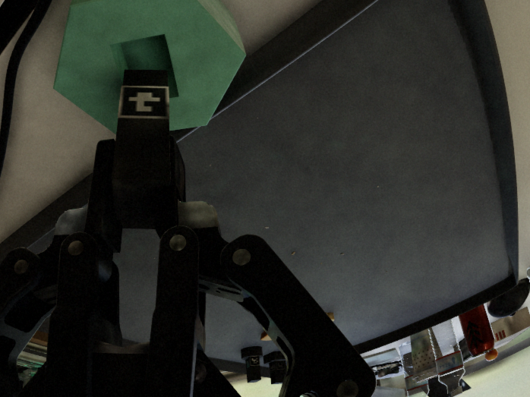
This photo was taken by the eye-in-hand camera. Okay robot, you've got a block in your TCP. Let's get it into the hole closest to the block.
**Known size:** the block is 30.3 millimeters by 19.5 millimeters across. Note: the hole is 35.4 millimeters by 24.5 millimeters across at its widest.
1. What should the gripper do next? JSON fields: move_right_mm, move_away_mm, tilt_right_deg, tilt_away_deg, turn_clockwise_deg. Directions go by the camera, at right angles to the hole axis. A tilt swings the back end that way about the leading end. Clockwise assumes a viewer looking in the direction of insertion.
{"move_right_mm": -0.1, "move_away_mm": -8.3, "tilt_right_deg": 0, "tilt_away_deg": 0, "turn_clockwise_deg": -14}
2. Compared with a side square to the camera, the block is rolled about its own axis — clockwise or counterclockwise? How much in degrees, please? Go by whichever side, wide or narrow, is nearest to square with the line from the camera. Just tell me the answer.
1.2° counterclockwise
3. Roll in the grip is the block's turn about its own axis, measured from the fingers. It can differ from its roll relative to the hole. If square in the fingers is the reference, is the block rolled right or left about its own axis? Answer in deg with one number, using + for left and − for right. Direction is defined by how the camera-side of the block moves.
-13.6
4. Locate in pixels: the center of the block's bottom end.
(145, 86)
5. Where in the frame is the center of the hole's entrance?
(145, 71)
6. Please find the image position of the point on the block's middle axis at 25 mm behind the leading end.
(144, 123)
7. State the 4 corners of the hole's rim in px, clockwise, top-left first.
(109, 44), (165, 33), (179, 96), (129, 104)
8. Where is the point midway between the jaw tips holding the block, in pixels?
(142, 153)
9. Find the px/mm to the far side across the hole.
1.8
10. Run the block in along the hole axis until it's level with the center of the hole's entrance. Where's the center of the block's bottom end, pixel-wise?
(145, 86)
